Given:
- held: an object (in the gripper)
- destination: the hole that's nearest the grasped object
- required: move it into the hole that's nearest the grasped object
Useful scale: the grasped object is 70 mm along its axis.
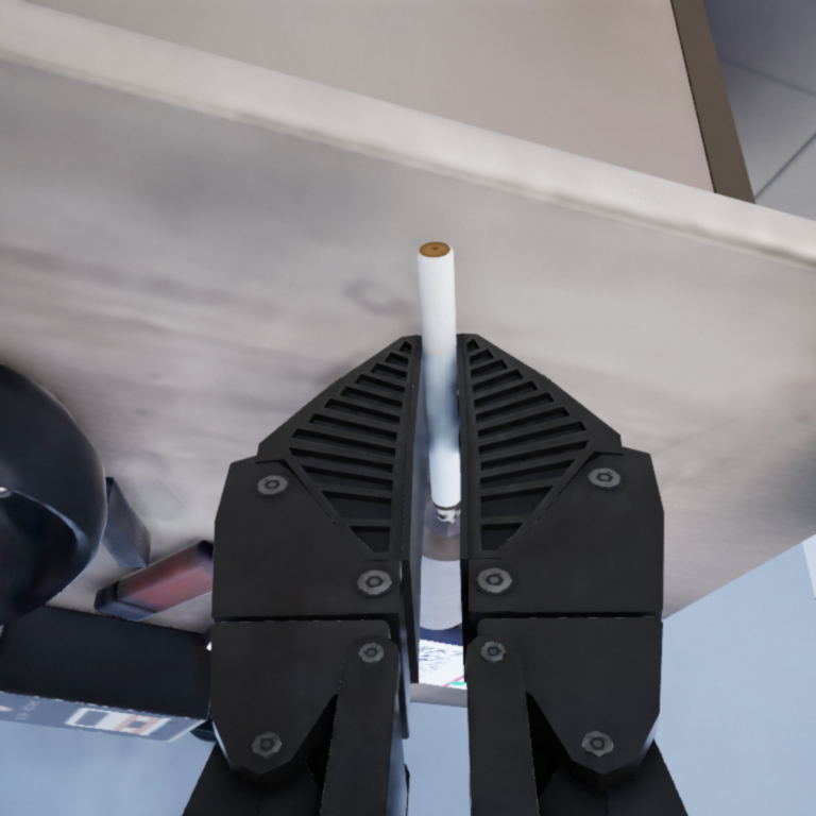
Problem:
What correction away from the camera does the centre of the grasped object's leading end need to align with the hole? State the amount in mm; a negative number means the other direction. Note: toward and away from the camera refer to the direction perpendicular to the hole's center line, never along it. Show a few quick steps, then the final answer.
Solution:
Leading end at (447,518), hole at (445,515)
Gap along the axis ≈ 2.5 mm
Pushed straight in, it lands at (447,523)
Its miss has a component of 7.8 px towards the camera
Scale that way ≈ 3.92 px/mm
Offset = 7.8 / 3.92 = 2.0 mm
Final answer: 2.0
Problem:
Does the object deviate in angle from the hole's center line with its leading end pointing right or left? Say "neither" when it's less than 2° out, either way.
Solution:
right
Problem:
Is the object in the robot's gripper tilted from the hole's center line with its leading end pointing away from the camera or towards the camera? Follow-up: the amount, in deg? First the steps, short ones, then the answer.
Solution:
If it were straight, the object would be seen about 25° from end-on
It's seen about 43° from end-on
Its tail end leans 43 - 25 = 18° away from the camera, so its leading end points towards the camera
Final answer: towards, 18°
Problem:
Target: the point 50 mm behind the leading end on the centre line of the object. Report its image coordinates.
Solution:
(439,340)
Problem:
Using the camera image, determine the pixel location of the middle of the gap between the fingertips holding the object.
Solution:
(441,396)
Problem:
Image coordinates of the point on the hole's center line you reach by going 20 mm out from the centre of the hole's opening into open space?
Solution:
(450,474)
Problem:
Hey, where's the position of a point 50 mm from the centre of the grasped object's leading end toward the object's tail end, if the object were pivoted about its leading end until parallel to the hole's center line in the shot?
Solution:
(462,400)
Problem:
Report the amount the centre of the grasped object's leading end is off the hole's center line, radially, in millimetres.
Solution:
2.1 mm
